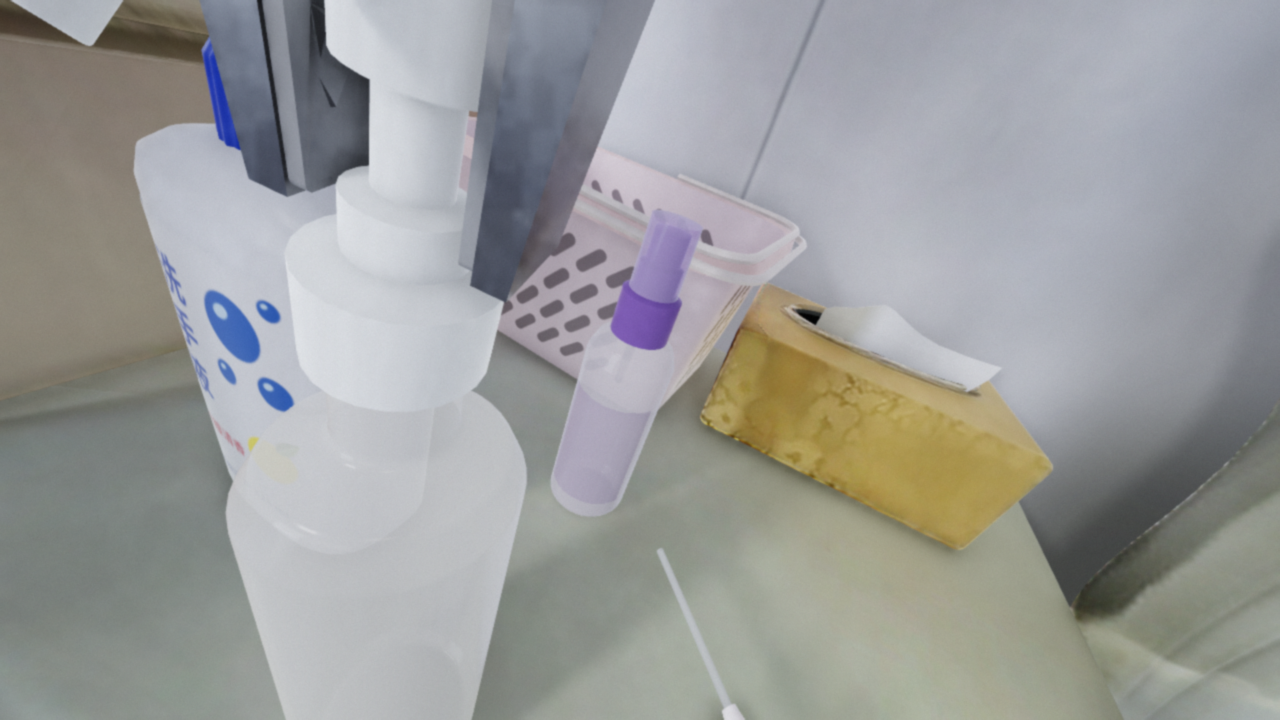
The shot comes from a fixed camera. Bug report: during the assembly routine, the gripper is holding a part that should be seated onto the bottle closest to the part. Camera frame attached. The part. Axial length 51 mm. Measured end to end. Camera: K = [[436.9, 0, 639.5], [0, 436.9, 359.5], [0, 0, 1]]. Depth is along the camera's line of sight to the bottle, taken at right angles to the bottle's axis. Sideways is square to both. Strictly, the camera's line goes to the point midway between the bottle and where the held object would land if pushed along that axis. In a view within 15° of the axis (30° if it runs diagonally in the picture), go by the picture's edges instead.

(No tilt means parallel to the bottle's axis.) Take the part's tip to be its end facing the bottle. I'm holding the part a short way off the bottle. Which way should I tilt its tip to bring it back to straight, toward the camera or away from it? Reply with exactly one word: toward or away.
toward
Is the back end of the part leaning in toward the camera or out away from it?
toward
